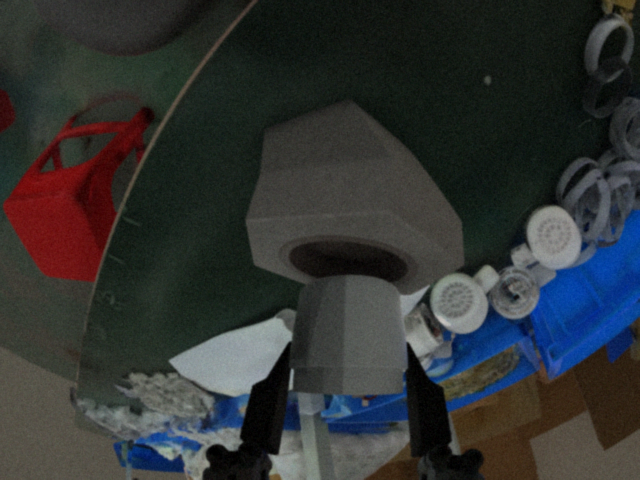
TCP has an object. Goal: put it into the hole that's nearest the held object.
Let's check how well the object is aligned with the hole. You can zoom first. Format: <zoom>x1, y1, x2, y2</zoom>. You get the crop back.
<zoom>240, 200, 520, 480</zoom>
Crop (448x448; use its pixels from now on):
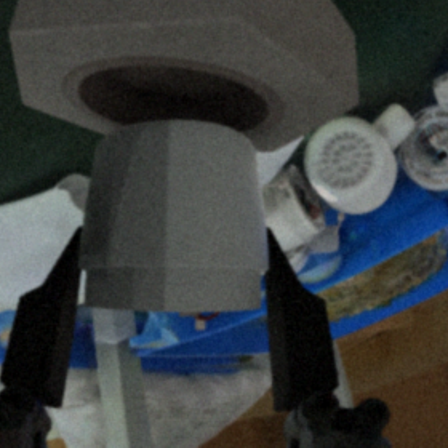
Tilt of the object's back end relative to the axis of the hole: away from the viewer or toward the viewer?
Toward
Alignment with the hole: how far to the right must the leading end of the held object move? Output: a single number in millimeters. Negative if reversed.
-2.5
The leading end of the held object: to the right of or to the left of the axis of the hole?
Right
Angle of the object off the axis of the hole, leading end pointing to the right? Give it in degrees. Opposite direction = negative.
-6.3
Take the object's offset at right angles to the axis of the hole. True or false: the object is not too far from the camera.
False
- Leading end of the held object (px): [175, 145]
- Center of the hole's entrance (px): [172, 107]
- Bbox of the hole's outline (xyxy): [78, 65, 268, 136]
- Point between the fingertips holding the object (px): [174, 230]
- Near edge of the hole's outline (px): [176, 66]
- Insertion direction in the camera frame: [0.15, -0.90, 0.42]
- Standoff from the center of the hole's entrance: 5.6 mm
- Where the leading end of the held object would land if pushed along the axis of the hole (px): [177, 130]
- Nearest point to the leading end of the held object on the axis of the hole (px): [170, 125]
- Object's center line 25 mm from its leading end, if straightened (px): [165, 217]
